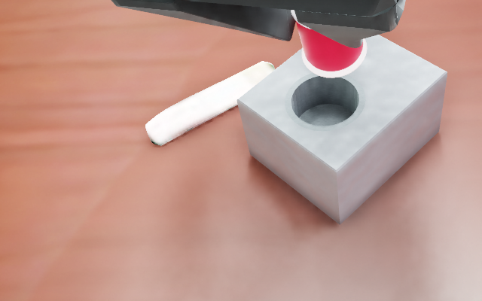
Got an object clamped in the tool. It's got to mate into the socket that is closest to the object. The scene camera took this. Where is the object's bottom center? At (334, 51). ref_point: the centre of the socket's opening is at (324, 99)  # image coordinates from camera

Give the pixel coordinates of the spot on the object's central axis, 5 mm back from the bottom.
(332, 42)
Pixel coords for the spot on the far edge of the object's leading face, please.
(331, 26)
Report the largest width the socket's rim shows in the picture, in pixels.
68
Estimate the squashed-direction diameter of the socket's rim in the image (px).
50
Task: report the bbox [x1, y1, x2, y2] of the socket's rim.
[291, 75, 359, 126]
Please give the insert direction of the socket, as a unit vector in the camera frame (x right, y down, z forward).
[0.16, 0.60, 0.79]
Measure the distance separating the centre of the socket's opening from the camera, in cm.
23.5 cm
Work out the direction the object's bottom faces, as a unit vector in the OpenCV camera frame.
[0.23, 0.46, 0.85]
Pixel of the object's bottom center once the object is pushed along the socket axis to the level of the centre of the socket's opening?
(336, 86)
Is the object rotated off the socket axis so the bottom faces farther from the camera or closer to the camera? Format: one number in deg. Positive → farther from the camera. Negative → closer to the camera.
+9
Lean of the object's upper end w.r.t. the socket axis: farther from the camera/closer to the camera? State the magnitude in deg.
9 degrees closer
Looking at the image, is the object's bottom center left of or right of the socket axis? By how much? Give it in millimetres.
4.5 mm right
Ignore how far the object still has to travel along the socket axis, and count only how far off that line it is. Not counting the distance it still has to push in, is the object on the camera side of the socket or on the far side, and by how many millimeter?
On the far side, 6.0 mm.
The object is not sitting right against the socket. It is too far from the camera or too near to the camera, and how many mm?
Too far from the camera, by 6.0 mm.
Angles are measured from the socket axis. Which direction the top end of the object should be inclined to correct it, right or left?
It should be inclined to the right.
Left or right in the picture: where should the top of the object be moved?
Right
